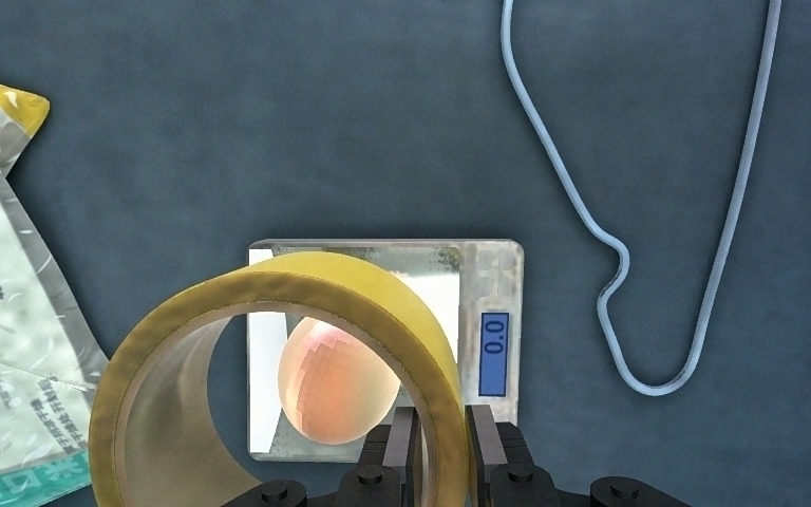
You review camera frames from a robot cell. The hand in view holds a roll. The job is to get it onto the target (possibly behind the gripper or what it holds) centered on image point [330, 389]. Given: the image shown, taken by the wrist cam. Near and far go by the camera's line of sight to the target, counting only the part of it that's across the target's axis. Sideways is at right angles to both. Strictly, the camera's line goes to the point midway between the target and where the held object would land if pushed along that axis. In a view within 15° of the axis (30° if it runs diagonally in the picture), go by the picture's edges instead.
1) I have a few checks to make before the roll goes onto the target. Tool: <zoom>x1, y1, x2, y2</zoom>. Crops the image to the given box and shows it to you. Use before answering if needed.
<zoom>110, 77, 540, 507</zoom>
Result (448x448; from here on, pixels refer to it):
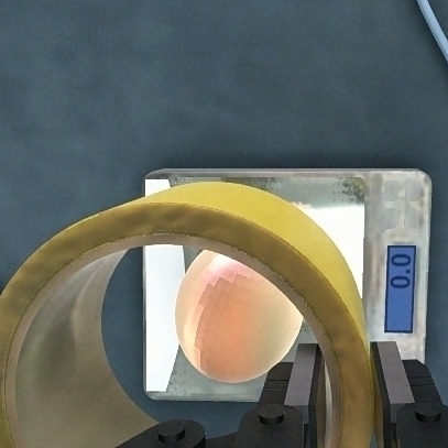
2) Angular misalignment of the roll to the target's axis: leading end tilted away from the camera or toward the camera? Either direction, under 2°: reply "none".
none
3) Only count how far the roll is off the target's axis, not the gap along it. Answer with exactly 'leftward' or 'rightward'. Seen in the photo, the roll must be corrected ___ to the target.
rightward
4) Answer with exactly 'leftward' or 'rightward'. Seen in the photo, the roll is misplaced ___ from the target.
leftward
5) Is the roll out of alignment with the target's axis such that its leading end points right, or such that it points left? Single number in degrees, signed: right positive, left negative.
0
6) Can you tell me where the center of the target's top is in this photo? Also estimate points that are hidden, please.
[230, 325]
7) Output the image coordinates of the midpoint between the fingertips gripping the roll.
[348, 388]
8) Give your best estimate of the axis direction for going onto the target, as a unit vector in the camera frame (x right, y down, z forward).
[0.05, -0.09, 0.99]
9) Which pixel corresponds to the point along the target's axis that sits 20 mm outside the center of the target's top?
[218, 347]
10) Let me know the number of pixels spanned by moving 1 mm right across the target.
2.9
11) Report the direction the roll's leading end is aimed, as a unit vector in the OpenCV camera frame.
[0.06, -0.10, 0.99]
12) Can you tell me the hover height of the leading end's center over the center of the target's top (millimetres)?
3.7 mm
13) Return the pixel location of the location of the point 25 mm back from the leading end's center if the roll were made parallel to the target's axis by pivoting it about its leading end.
[198, 357]
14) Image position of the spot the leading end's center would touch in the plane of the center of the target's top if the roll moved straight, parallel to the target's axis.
[218, 325]
